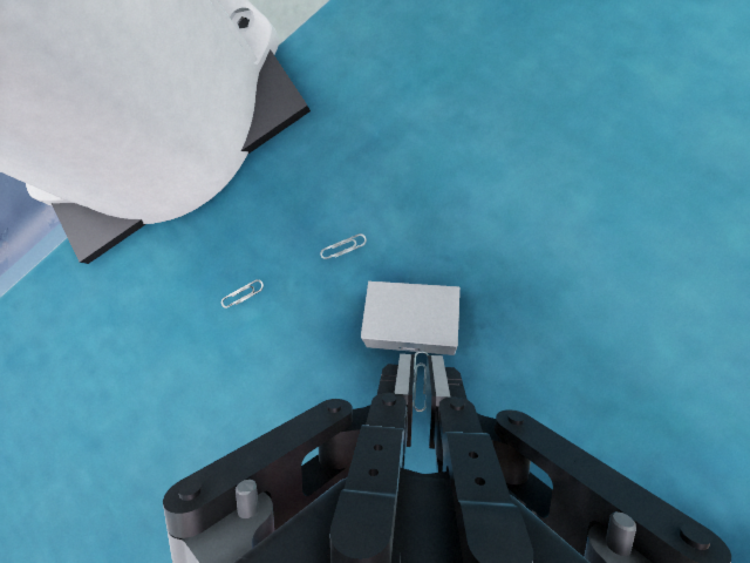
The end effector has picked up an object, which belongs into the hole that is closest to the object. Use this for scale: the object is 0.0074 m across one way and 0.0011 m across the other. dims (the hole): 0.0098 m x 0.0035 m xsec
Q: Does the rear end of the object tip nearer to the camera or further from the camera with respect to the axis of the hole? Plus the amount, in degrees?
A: 3 deg further
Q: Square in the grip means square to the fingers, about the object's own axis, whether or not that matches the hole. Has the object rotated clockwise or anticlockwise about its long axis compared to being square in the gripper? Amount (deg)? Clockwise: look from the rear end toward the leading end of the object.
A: Hard to tell from this view: probably between 18 deg clockwise and 18 deg anticlockwise. I'd look again from closer, or from another side.
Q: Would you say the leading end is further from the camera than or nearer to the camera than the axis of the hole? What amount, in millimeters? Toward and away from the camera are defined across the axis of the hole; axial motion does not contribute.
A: Hard to tell from this view: somewhere between 14 mm nearer and 3 mm nearer. I'd look again from closer, or from another side.
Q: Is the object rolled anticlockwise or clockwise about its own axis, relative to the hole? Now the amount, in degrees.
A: Unclear from this view: probably between 19 deg clockwise and 17 deg anticlockwise. I'd look again from closer, or from another side.
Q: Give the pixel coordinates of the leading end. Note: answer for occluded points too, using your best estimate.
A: (422, 350)
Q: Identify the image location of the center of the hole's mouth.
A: (409, 348)
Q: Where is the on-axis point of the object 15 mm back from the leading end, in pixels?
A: (420, 382)
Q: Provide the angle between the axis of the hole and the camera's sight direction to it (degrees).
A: 77
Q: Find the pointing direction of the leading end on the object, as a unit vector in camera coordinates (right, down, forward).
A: [0.11, -0.94, 0.33]
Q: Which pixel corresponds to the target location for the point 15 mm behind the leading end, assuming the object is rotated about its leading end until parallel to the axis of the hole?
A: (419, 382)
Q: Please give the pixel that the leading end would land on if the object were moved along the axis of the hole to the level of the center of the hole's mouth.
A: (422, 347)
